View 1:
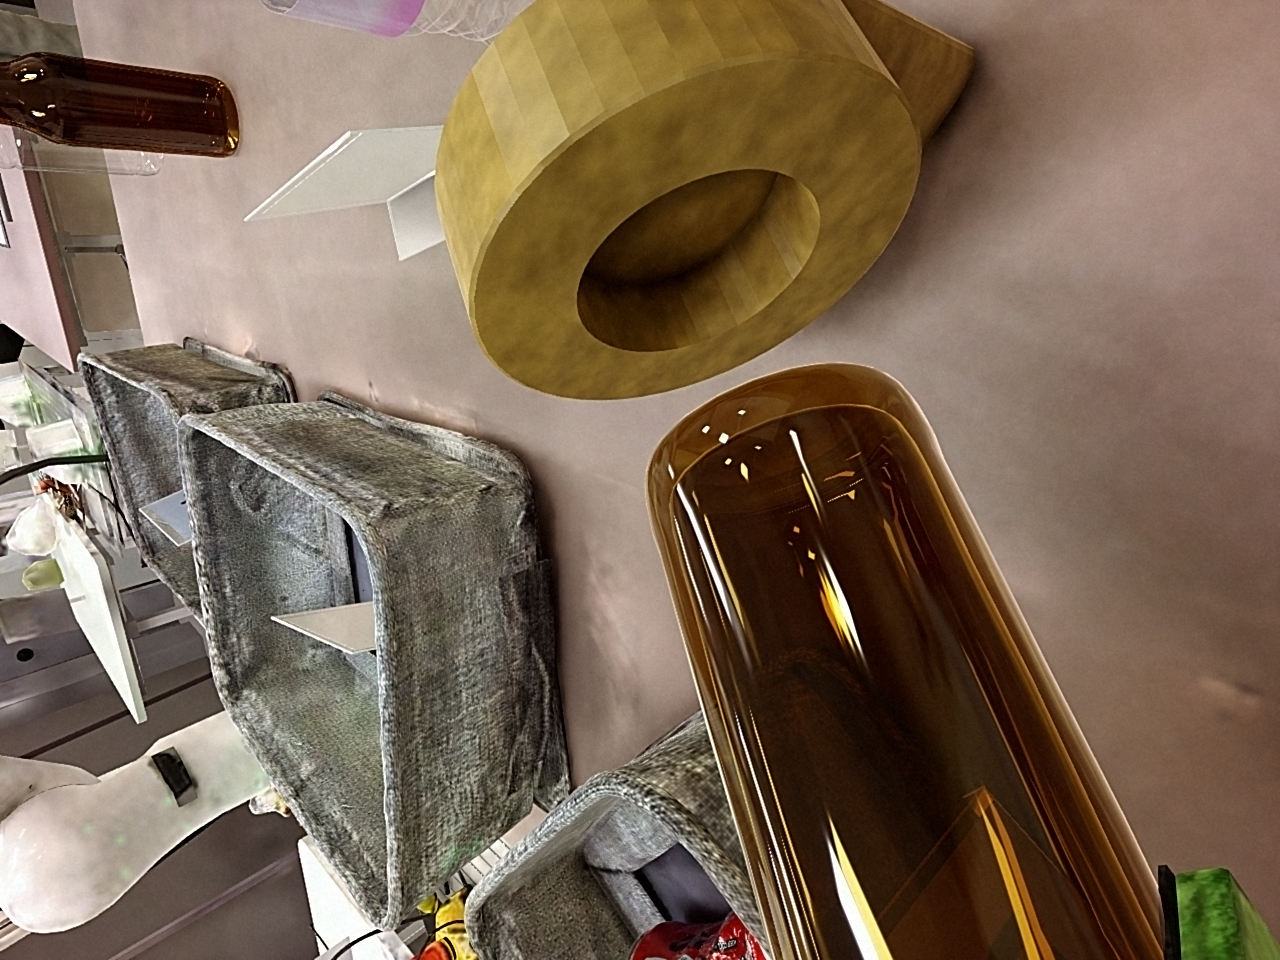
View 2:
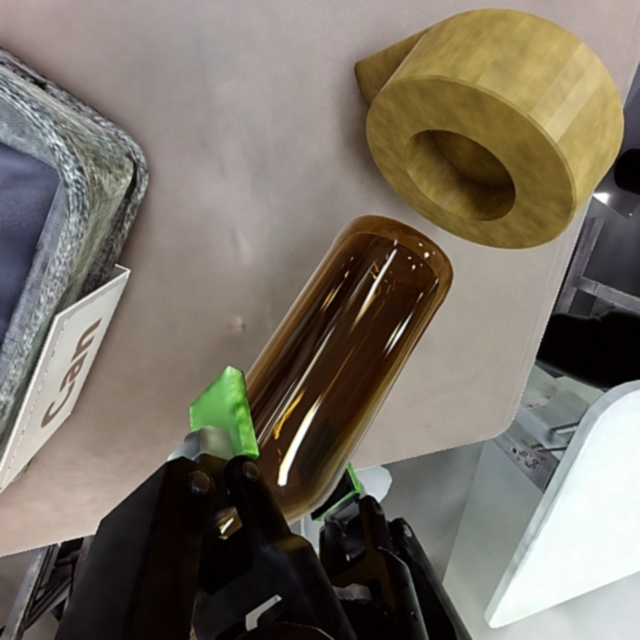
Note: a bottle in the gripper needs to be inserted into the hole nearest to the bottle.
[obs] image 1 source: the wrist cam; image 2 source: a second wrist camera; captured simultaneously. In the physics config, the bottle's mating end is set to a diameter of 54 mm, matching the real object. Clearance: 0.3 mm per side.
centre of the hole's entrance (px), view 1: (699, 274)
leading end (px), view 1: (768, 435)
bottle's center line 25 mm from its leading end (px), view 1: (813, 553)
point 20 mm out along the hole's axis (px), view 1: (734, 350)
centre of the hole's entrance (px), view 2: (455, 179)
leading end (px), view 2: (402, 248)
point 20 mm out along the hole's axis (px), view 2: (428, 214)
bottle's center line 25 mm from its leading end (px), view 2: (372, 295)
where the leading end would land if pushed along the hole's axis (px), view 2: (454, 178)
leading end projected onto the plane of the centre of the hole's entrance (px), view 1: (696, 276)

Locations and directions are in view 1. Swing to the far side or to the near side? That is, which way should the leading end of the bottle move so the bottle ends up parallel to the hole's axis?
near side

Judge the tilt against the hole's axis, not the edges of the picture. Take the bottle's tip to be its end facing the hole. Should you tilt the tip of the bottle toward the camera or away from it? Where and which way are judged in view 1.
toward

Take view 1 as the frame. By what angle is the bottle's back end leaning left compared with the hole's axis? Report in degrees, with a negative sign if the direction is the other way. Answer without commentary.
3

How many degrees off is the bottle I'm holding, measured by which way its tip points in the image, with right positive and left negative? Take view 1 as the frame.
3°

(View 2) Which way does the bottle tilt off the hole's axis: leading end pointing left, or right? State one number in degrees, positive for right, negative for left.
-4

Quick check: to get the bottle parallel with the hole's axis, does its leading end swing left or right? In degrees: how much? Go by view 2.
4 degrees right

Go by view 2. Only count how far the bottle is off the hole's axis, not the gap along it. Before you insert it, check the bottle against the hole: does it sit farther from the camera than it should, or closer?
Closer
